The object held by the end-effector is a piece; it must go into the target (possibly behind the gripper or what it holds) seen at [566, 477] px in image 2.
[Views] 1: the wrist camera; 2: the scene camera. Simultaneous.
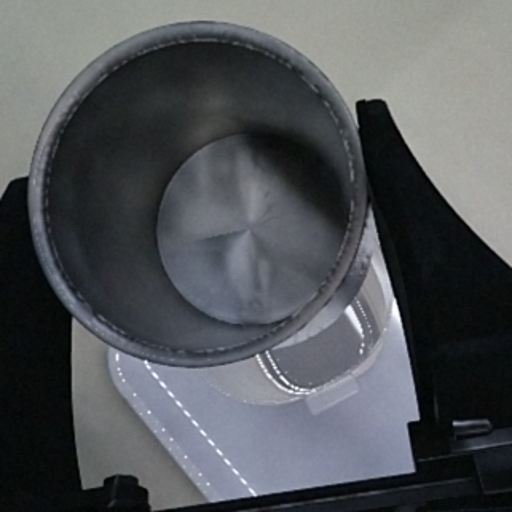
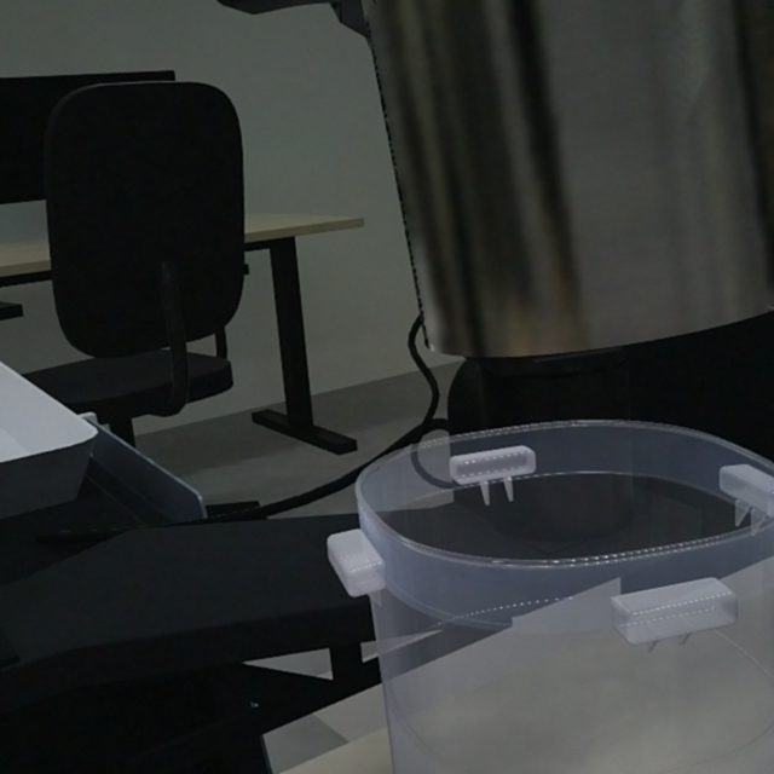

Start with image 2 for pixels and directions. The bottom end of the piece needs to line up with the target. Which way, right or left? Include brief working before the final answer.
Lower end at (614, 308), target at (566, 477)
Gap along the axis ≈ 32.0 mm
Pushed straight in, it lands at (619, 477)
Its miss has a component of 53.1 px right
Scale that way ≈ 5.41 px/mm
Offset = 53.1 / 5.41 = 9.8 mm
Answer: Left
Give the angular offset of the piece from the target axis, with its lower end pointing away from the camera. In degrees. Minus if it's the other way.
-1
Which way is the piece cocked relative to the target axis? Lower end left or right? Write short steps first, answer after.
Lower end at (614, 308)
50 mm back along its center line: (571, 23)
If it were straight, that would be at (604, 18)
The difference has a component of 33.7 px left
At about 5.98 px/mm, that's 33.7 / 5.98 = 5.6 mm
Its rear end leans asin(5.6 / 50) = 6° that way, so its lower end points right
Answer: Right
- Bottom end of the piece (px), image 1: (258, 233)
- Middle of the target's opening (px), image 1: (273, 282)
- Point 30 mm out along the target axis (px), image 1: (259, 266)
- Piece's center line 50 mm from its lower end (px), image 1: (223, 211)
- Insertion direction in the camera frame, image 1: [0.13, 0.18, 0.97]
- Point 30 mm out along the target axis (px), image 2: (559, 321)
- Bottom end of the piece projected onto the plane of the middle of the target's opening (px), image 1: (272, 253)
